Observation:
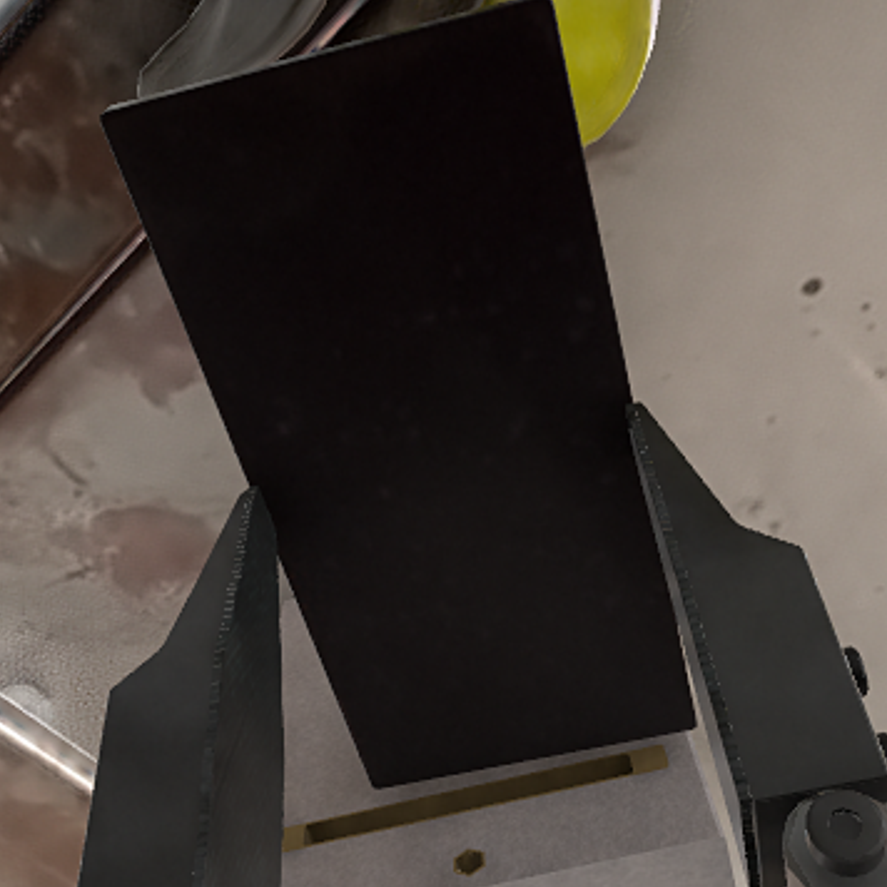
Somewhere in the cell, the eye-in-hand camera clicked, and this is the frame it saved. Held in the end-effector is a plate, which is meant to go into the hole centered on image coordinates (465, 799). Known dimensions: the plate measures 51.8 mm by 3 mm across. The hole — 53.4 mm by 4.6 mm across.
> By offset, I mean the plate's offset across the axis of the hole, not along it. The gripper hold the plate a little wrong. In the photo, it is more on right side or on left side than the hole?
Right side
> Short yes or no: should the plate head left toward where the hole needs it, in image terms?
Yes
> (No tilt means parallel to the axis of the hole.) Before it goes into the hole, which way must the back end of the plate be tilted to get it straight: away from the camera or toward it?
The back end must be tilted 5° away from the camera.
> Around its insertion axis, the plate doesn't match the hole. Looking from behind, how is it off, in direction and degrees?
Clockwise by 2°
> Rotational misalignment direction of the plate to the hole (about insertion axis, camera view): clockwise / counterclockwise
clockwise
